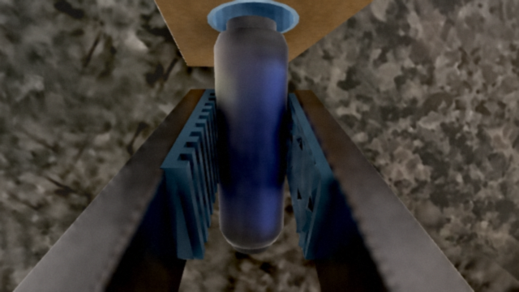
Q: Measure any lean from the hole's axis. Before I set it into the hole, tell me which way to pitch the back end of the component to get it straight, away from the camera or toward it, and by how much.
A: Toward the camera by 4°

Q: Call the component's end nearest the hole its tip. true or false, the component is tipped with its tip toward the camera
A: true

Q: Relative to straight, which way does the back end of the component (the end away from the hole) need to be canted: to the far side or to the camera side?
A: Camera side
